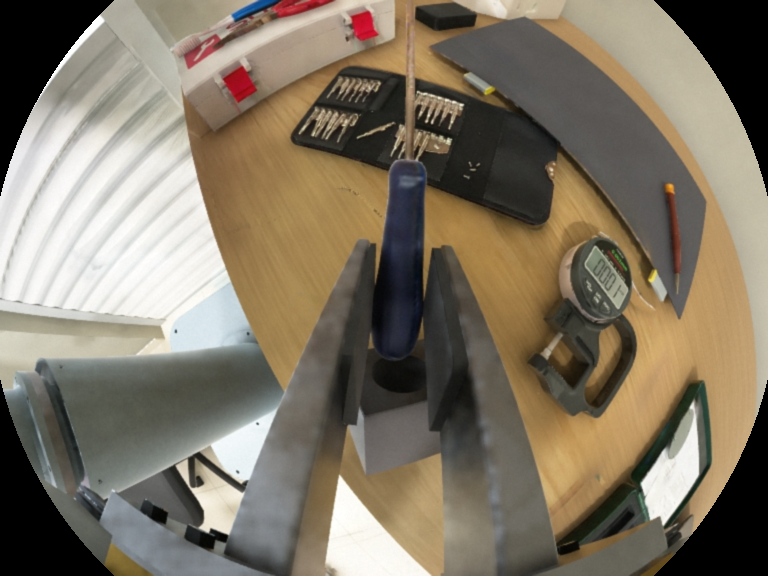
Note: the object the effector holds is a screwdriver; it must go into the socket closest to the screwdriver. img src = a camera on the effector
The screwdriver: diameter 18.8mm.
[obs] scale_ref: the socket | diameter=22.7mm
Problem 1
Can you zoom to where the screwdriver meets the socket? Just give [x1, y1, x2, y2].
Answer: [320, 200, 590, 470]
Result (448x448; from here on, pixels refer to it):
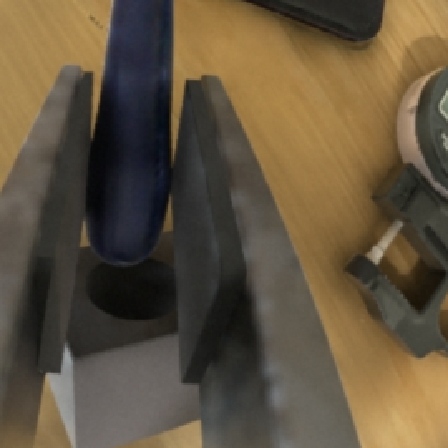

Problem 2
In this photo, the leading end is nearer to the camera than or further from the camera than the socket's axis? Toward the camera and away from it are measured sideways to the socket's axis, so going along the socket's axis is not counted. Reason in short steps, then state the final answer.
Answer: Leading end at [121, 257], socket at [135, 285]
Gap along the axis ≈ 2.9 mm
Pushed straight in, it lands at [120, 267]
Its miss has a component of 17.5 px further from the camera
Scale that way ≈ 2.68 px/mm
Offset = 17.5 / 2.68 = 6.5 mm
Answer: Further

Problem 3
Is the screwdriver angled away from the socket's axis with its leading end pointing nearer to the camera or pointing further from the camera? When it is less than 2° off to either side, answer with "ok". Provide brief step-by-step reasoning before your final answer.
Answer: Leading end at [121, 257]
50 mm back along its center line: [136, 37]
If it were straight, that would be at [131, 39]
The difference has a component of 4.1 px further from the camera
At about 0.77 px/mm, that's 4.1 / 0.77 = 5.3 mm
Its tail end leans asin(5.3 / 50) = 6° that way, so its leading end points nearer to the camera
Answer: Nearer

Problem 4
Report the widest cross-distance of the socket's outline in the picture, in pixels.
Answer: 101 px

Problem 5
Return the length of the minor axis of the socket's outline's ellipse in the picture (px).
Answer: 64 px

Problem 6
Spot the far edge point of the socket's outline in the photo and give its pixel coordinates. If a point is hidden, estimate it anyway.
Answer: [136, 256]

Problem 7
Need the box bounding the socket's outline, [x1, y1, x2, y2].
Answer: [85, 256, 185, 320]

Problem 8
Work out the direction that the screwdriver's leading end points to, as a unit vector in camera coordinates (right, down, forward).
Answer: [-0.05, 0.96, 0.28]

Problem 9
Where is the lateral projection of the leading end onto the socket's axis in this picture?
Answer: [136, 275]
